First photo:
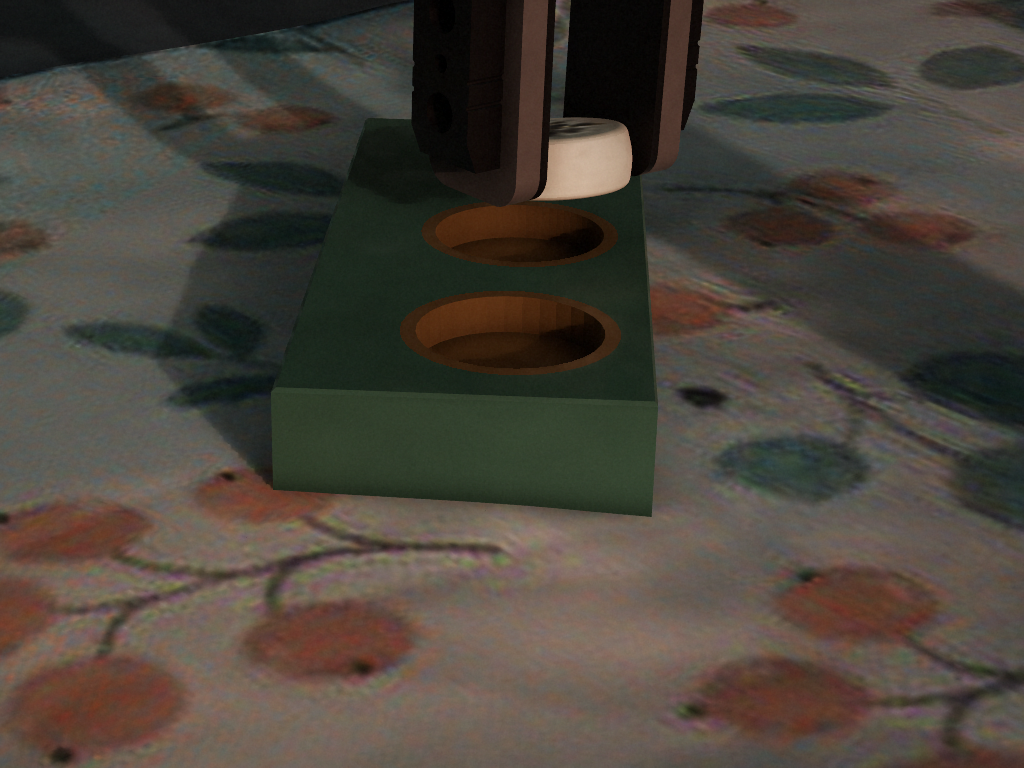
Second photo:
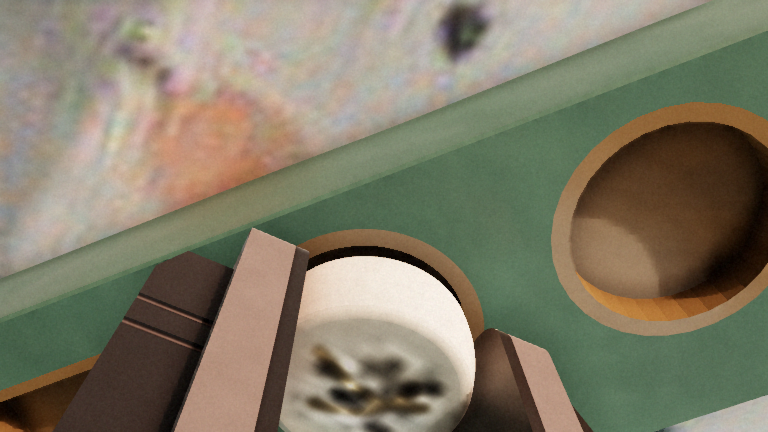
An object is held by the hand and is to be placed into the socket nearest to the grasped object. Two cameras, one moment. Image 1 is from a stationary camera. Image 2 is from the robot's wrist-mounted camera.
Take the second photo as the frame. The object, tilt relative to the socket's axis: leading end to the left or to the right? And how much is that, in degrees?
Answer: 5 degrees right

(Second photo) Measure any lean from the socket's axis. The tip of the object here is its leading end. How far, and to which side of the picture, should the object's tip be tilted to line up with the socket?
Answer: 5° to the left

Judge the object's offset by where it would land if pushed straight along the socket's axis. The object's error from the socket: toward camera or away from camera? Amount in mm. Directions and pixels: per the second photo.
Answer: Toward camera, 7.1 mm.

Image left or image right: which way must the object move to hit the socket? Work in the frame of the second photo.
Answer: Image left

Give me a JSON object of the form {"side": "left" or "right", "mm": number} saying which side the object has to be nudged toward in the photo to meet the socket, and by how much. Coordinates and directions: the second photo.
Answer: {"side": "left", "mm": 0.8}

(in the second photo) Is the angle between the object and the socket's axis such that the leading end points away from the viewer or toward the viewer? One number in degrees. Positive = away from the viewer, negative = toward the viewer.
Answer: -7
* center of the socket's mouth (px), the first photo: [519, 232]
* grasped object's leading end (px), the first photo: [559, 187]
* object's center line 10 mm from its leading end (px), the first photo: [555, 128]
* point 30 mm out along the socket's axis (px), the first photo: [524, 60]
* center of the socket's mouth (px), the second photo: [363, 339]
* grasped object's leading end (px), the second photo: [369, 332]
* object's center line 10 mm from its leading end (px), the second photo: [363, 393]
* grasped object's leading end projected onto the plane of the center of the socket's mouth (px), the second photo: [367, 294]
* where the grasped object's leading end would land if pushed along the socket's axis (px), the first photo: [557, 240]

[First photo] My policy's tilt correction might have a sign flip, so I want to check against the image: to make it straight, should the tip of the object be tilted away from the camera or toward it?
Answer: The tip should be tilted away from the camera.

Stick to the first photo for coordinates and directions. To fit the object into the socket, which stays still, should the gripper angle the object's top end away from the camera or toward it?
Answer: Angle the top end 7 degrees toward the camera.
